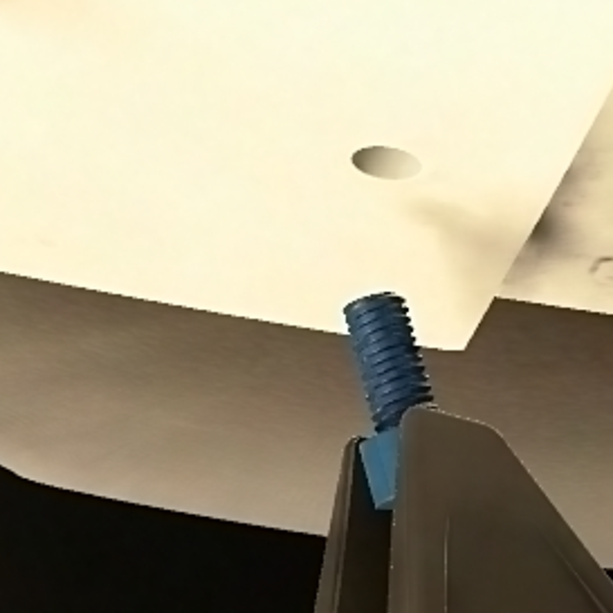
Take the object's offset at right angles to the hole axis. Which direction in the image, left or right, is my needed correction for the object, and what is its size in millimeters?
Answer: Left, 1.0 mm

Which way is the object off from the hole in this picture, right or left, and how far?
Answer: Right, 1.0 mm

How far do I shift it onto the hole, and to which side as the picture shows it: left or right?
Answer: 1.0 mm to the left

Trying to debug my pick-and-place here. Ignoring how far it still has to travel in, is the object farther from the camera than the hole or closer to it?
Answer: Farther

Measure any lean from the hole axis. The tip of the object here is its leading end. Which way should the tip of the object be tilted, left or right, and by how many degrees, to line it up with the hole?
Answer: Right, 22.7 degrees

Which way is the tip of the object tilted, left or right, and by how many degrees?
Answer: Left, 22.7 degrees

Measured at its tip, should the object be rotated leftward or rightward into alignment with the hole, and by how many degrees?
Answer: Rightward, 22.7°
